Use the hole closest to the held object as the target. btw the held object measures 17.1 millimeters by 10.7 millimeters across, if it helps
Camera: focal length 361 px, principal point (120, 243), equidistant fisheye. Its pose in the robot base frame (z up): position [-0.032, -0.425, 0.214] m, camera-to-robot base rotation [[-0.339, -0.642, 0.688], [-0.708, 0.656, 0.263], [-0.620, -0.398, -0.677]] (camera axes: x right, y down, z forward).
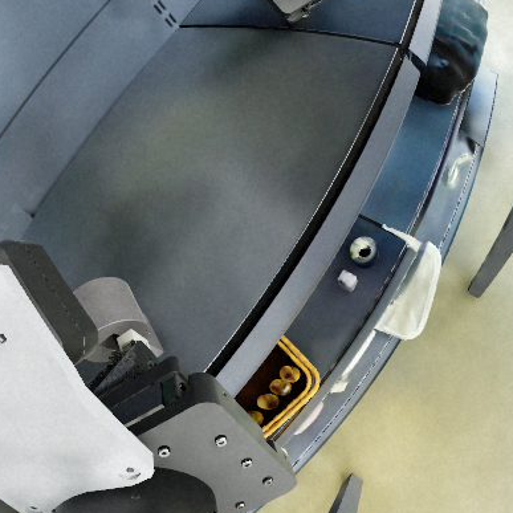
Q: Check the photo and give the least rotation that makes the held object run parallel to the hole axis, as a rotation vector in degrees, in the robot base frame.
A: [0, -10, 1]
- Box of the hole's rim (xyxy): [98, 333, 133, 351]
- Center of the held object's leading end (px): (132, 338)
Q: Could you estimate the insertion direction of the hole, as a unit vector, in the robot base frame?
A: [1.00, 0.00, 0.00]
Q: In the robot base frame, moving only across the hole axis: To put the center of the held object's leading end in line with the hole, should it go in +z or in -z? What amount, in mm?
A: 1 mm +z
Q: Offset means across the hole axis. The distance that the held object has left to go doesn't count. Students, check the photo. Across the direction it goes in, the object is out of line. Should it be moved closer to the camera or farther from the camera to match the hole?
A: Farther
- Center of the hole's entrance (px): (116, 342)
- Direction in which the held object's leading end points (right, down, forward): [-0.22, -0.57, 0.79]
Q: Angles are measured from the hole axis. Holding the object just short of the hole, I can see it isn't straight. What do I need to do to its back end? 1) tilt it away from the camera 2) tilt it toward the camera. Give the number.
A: 1
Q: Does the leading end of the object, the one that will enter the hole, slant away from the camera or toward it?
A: away
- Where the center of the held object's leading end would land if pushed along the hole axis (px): (129, 333)
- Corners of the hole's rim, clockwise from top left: (98, 345), (113, 333), (133, 339), (118, 351)
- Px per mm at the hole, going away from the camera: 0.8
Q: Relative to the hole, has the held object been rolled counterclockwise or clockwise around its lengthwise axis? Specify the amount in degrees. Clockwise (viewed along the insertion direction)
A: 6° clockwise
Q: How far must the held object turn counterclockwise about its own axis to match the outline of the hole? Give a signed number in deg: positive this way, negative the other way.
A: 6
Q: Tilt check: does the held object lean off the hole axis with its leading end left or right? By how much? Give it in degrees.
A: 5° right
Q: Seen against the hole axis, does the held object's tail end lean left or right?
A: Left
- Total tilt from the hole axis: 10°
